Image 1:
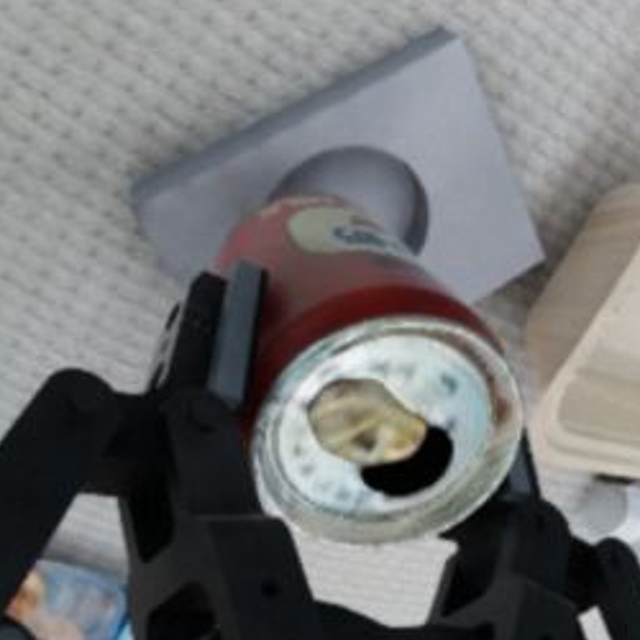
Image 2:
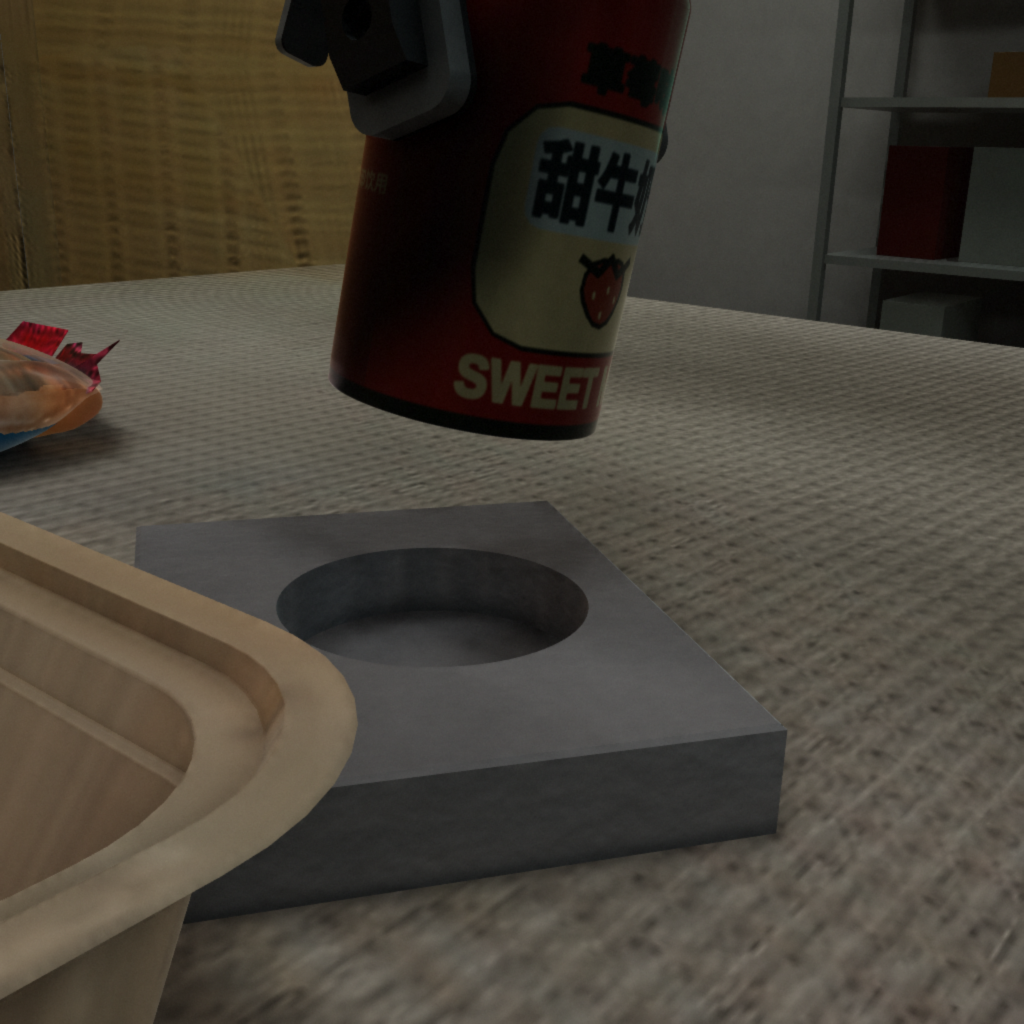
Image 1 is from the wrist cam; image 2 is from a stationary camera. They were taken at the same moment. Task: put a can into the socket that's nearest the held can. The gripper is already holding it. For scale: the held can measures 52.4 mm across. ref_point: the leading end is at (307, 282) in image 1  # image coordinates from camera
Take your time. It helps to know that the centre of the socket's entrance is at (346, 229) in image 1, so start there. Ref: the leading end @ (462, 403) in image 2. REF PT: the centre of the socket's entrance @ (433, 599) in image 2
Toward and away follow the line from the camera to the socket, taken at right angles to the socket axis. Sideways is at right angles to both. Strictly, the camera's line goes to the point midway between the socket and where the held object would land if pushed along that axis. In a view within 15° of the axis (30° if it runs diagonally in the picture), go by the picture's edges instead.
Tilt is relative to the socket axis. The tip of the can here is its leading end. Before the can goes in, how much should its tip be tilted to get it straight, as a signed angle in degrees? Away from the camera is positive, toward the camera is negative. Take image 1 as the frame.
-10°
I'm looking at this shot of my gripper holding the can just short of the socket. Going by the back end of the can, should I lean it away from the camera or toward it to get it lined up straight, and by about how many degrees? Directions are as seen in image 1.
Away from the camera, 10°
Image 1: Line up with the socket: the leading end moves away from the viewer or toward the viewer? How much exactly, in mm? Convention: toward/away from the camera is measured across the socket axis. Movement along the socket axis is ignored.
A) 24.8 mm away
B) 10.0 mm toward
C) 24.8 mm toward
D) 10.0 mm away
D
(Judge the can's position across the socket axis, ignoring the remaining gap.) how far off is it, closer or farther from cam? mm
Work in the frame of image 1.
closer, 10.0 mm
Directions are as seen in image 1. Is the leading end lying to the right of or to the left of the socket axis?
Left
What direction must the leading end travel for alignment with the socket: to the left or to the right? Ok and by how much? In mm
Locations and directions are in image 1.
18.0 mm right
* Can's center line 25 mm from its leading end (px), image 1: (324, 315)
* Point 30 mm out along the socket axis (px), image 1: (375, 272)
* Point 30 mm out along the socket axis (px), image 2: (434, 442)
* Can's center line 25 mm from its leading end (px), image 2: (487, 274)
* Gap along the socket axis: 32.8 mm
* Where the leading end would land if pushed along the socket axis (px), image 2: (460, 562)
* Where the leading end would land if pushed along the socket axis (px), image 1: (283, 233)
